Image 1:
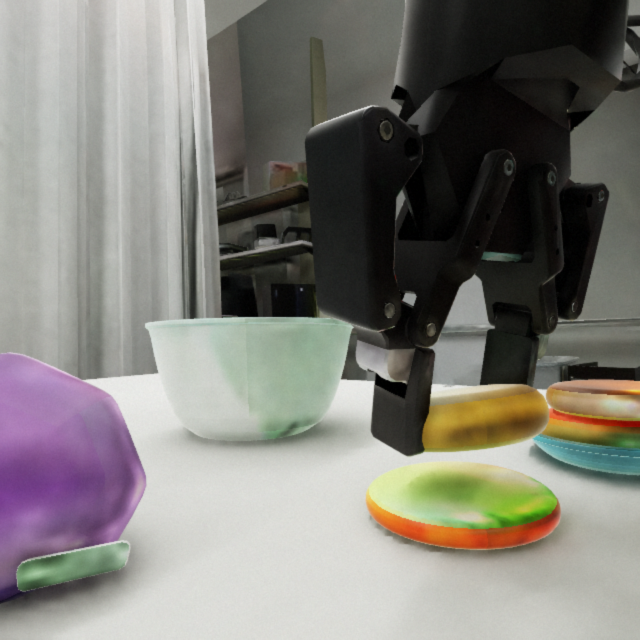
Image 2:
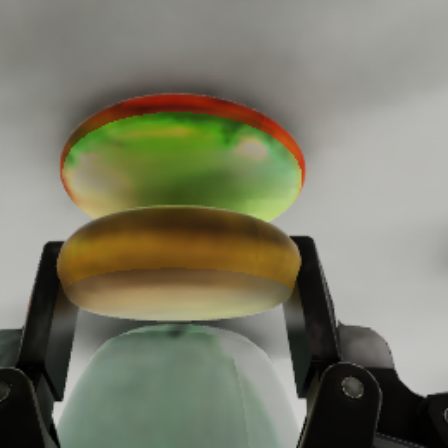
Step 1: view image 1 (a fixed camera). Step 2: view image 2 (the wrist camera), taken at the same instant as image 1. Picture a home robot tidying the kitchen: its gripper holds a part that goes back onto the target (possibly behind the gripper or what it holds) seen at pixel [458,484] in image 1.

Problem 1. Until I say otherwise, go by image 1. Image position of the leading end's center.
(464, 441)
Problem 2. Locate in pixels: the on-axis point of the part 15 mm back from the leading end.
(457, 402)
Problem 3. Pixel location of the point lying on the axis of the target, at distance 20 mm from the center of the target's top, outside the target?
(456, 434)
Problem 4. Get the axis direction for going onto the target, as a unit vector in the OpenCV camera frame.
[0.03, 1.00, -0.04]
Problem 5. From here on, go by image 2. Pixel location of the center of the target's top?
(179, 193)
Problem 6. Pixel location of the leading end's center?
(181, 238)
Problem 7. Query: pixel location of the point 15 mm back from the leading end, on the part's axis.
(180, 290)
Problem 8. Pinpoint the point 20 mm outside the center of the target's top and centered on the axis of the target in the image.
(177, 251)
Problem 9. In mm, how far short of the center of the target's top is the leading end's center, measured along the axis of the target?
18.3 mm
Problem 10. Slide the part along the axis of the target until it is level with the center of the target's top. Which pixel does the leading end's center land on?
(183, 184)
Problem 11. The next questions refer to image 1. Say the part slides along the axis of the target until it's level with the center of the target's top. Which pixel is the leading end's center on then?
(466, 488)
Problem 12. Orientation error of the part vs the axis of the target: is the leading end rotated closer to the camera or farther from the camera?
Closer
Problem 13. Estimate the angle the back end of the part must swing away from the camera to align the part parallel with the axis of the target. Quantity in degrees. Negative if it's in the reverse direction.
-4.5
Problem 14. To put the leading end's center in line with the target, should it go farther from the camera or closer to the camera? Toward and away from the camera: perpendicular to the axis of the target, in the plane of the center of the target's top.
Farther
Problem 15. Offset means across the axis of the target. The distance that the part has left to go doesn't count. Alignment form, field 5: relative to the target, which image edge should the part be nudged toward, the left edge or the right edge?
Left edge
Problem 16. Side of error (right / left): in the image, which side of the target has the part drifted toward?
Right
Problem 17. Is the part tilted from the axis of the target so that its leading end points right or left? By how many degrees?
Right, 7.3°
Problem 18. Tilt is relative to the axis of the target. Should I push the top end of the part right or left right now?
Right
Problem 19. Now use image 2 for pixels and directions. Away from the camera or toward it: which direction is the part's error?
Toward the camera.
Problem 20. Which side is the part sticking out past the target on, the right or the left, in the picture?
right
